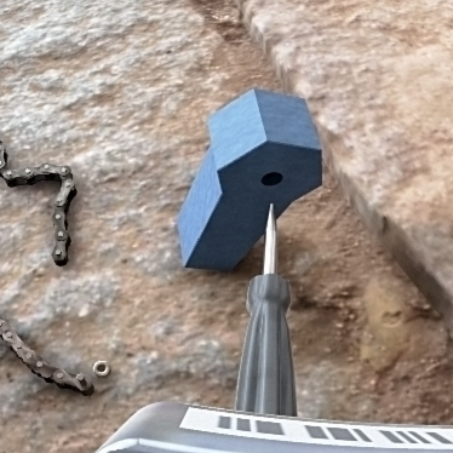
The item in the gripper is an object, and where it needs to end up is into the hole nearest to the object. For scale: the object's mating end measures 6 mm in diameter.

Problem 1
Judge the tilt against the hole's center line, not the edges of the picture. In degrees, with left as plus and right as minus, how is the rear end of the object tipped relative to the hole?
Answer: +9°
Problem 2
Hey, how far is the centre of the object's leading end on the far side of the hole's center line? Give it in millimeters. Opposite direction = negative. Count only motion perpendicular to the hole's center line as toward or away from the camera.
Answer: 1
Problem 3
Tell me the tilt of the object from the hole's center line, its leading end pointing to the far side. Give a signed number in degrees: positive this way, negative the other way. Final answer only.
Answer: 20
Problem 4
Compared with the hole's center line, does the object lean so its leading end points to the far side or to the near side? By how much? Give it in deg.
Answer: far side, 20°
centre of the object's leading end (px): [272, 205]
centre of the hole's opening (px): [271, 179]
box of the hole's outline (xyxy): [261, 172, 282, 185]
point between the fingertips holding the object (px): [265, 429]
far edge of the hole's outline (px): [273, 185]
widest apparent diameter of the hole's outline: 22 px
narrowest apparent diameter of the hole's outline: 13 px
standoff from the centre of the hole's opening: 14 mm
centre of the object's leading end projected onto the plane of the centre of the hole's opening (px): [266, 182]
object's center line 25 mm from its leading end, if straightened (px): [283, 251]
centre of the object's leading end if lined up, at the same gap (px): [278, 202]
